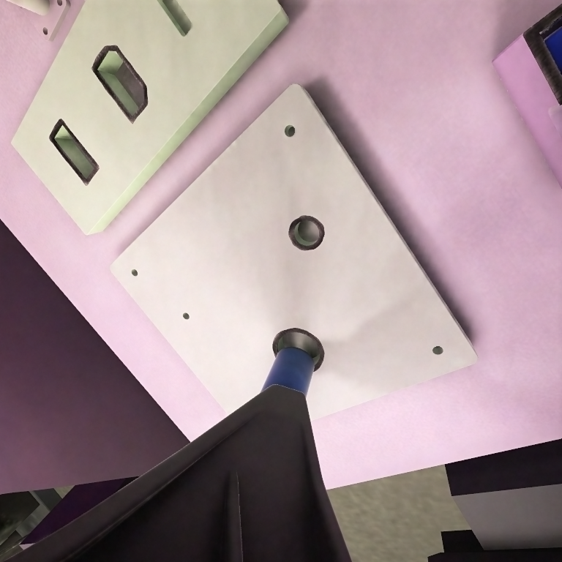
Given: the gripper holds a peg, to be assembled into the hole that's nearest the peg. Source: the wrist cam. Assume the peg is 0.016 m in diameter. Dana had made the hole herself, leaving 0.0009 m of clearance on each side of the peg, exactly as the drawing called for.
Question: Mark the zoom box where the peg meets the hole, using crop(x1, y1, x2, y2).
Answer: crop(240, 310, 340, 410)
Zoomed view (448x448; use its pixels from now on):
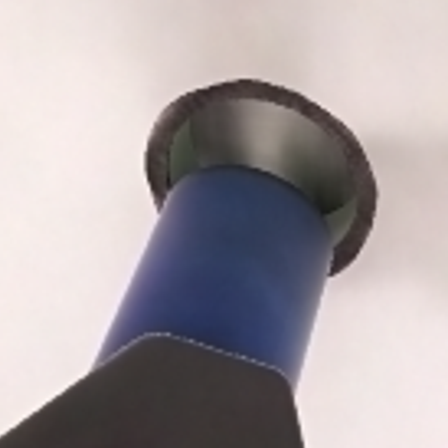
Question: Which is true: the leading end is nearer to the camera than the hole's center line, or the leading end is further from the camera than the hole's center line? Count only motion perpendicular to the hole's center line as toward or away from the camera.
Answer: further
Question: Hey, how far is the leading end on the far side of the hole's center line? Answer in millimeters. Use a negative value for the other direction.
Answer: 3.2
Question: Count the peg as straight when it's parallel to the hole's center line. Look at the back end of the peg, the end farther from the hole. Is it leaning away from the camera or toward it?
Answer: Away
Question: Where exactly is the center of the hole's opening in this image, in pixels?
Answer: [259, 186]
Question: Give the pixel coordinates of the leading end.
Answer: [247, 232]
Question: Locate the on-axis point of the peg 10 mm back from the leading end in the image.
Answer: [219, 310]
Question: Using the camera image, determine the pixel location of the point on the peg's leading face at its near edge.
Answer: [274, 169]
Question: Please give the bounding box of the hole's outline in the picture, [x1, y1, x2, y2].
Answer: [166, 99, 357, 269]
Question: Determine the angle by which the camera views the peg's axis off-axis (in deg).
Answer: 43
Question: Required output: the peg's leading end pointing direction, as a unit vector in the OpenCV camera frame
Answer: [0.28, -0.43, 0.86]
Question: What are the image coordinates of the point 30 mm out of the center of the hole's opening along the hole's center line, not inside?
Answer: [161, 420]
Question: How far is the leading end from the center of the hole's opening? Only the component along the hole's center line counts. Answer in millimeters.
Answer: 2.7 mm
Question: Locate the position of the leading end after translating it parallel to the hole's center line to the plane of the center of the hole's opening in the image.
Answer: [254, 215]
